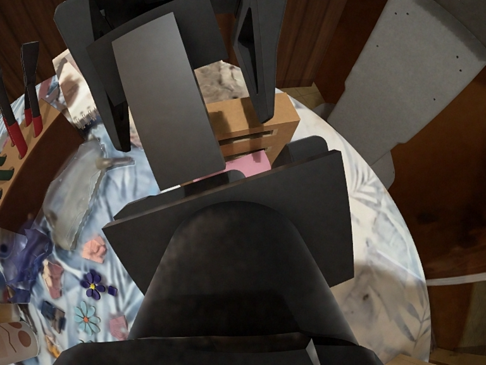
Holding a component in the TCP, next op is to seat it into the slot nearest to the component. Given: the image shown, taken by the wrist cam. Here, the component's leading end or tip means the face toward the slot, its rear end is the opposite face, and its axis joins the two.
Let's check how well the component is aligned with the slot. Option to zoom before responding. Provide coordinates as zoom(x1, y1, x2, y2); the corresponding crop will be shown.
zoom(180, 80, 350, 250)
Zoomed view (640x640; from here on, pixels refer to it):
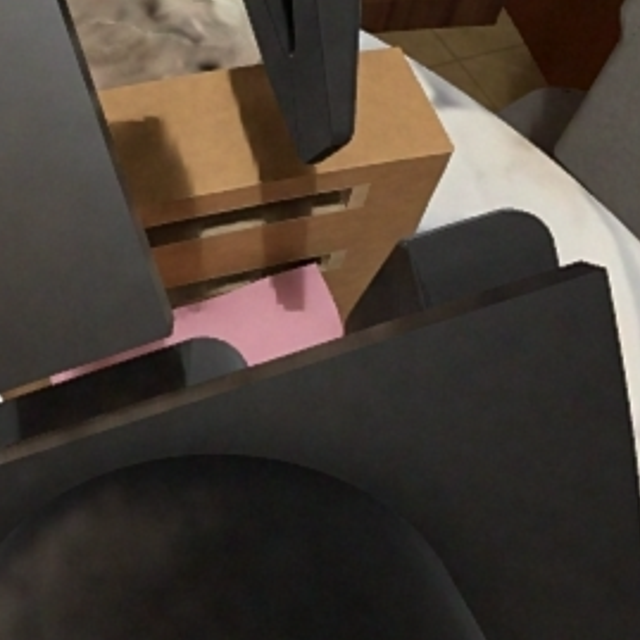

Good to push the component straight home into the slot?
No. Roll the component 14° clockwise, as seen from its rear end. Then push it straight in.
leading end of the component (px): [178, 309]
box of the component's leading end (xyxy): [45, 261, 315, 356]
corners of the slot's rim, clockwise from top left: [24, 321], [331, 253], [325, 270], [30, 337]
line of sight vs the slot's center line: 63°
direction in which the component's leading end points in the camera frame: [-0.27, -0.90, 0.34]

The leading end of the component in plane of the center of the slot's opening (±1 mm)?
no
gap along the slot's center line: 0.003 m
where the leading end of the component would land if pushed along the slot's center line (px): [175, 298]
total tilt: 0°
